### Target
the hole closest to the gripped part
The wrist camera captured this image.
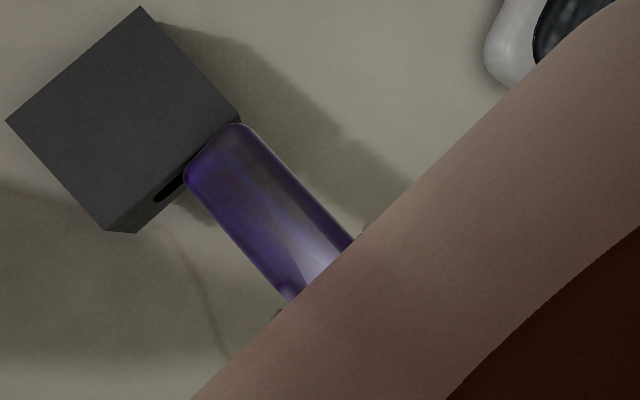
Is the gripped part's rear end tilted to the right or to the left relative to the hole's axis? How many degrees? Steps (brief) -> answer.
Leading end at (209, 146)
30 mm back along its center line: (280, 226)
If it were straight, that would be at (283, 228)
The difference has a component of 1.5 px to the left
At about 3.77 px/mm, that's 1.5 / 3.77 = 0.4 mm
Its rear end leans asin(0.4 / 30) = 1° that way, so its leading end points to the right
Answer: 1° left

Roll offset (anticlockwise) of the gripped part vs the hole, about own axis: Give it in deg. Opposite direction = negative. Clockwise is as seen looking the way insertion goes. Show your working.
Across its leading end, its midline runs from (184, 172) to (234, 120)
Matched to the hole, that would run from (180, 171) to (237, 122)
So it's rolled about 14° anticlockwise
Answer: 14

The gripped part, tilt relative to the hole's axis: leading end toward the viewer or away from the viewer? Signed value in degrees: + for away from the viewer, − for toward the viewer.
11

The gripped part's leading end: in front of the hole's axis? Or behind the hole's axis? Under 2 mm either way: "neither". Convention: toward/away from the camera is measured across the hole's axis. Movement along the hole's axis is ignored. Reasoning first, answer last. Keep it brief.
Leading end at (209, 146), hole at (187, 172)
Gap along the axis ≈ 0.8 mm
Pushed straight in, it lands at (207, 144)
Its miss has a component of 8.3 px toward the viewer
Scale that way ≈ 0.79 px/mm
Offset = 8.3 / 0.79 = 10.5 mm
Answer: in front

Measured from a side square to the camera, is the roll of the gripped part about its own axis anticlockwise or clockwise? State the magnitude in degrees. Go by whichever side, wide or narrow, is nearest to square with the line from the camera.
13° anticlockwise

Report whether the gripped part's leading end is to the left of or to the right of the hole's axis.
right

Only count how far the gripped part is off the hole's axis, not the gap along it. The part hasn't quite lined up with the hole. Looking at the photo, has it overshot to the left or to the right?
It has overshot to the right.

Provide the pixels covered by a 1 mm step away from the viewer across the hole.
0.7

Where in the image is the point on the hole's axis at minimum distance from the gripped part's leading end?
(189, 174)
